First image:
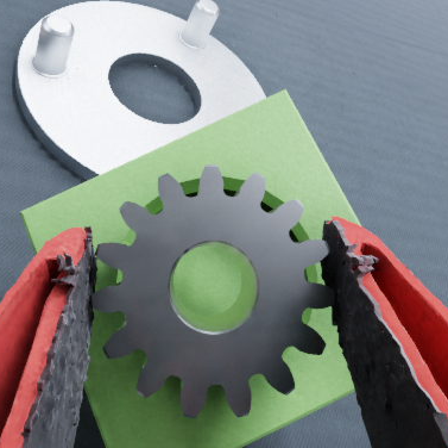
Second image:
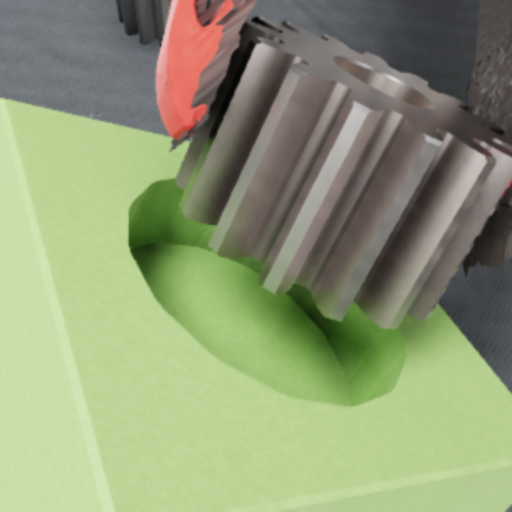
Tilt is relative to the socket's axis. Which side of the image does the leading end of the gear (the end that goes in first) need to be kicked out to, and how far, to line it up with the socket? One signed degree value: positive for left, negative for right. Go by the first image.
-4.8°

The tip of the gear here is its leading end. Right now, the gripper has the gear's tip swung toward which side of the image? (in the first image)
Left

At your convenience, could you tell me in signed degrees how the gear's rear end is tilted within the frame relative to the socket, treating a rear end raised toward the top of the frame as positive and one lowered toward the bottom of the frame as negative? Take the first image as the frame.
-4.0°

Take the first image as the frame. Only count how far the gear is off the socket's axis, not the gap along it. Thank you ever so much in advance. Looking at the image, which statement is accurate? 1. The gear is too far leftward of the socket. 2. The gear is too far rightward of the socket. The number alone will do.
1

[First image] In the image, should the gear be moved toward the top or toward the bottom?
Top

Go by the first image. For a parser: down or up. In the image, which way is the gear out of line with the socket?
down
